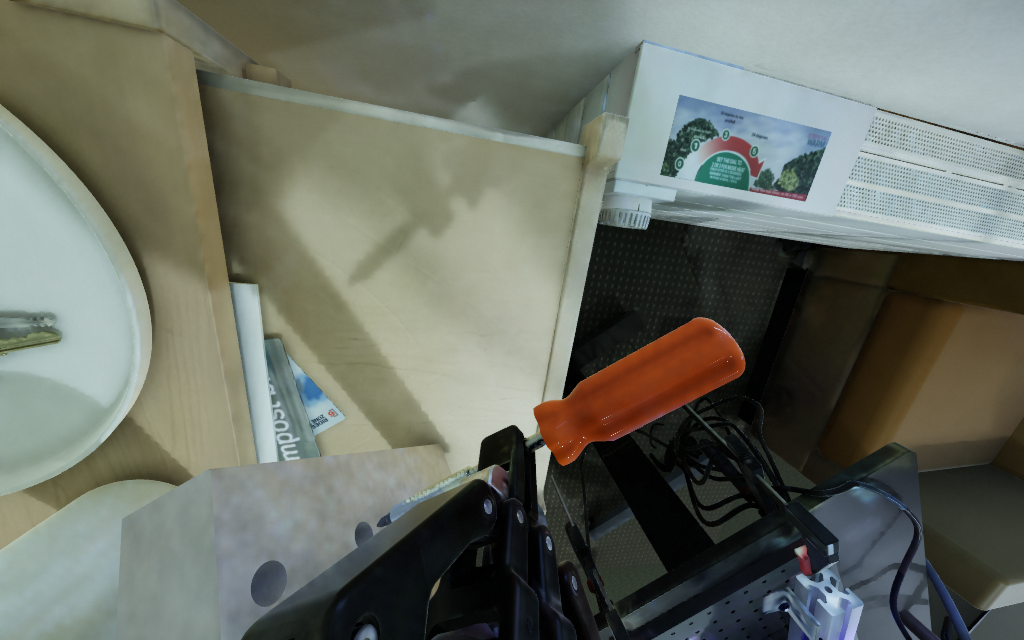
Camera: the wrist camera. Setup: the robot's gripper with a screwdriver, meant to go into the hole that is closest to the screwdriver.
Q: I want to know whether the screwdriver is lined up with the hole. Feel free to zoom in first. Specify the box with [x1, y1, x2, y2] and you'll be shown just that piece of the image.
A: [330, 460, 440, 570]
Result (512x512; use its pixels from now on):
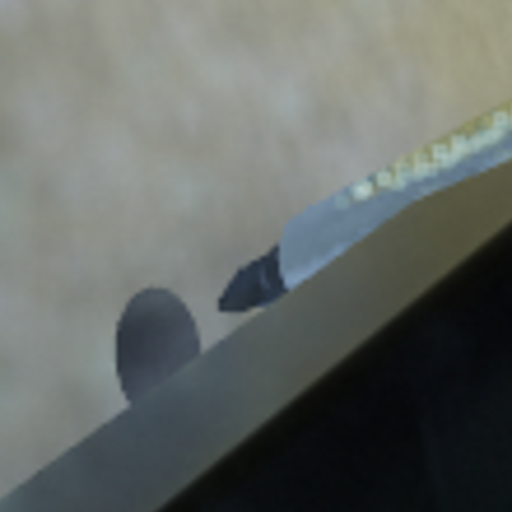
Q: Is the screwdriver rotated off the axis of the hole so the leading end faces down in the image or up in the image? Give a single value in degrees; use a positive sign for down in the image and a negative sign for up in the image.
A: -1
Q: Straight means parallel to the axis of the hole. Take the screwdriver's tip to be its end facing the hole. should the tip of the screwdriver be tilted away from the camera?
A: no
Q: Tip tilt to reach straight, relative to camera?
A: 8° toward the camera.
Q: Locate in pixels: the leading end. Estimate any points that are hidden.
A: x=220, y=306
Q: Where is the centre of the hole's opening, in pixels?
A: x=159, y=353
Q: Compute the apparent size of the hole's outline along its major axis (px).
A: 138 px
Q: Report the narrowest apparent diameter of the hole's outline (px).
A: 86 px
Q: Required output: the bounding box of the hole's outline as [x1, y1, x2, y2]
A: [114, 286, 201, 424]
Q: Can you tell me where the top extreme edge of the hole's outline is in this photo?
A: x=142, y=289
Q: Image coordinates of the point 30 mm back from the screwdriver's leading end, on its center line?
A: x=433, y=193
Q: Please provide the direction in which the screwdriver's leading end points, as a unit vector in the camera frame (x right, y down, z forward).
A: [-0.84, 0.52, 0.16]
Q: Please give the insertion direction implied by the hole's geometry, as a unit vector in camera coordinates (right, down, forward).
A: [-0.87, 0.50, 0.03]
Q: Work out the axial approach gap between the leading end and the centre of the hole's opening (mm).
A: 8.5 mm
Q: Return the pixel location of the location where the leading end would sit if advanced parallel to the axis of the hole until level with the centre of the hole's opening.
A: x=155, y=343
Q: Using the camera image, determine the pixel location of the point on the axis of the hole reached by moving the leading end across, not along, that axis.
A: x=225, y=317
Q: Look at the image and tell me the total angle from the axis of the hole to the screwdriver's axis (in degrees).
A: 8°
